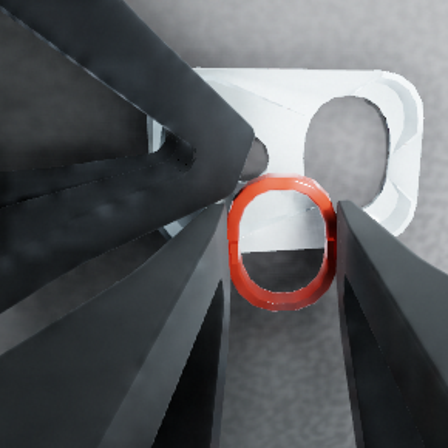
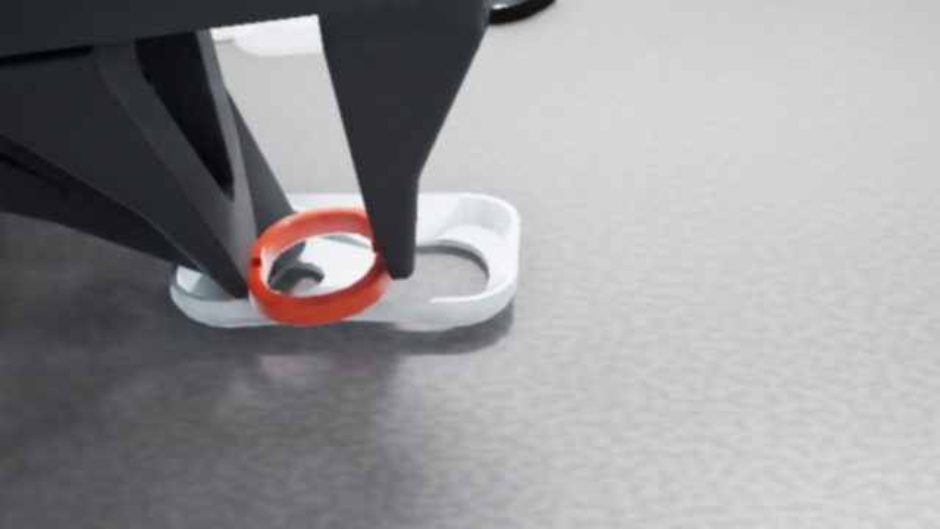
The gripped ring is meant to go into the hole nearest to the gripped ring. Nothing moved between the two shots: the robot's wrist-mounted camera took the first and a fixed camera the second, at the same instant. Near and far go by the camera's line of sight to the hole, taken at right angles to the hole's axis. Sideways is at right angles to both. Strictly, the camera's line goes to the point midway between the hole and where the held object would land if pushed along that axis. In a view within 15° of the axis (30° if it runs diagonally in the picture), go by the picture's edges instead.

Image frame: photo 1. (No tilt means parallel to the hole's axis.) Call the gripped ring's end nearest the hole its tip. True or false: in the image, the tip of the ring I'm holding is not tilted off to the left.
True
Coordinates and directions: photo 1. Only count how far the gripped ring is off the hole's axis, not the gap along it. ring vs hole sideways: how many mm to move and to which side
7.7 mm, right
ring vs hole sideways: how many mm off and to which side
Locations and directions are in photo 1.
7.7 mm, left
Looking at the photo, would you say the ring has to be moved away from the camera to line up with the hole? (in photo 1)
No
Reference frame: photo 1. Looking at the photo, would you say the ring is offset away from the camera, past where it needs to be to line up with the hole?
Yes
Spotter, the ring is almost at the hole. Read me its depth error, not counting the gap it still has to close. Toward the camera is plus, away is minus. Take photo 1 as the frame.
-12.6 mm
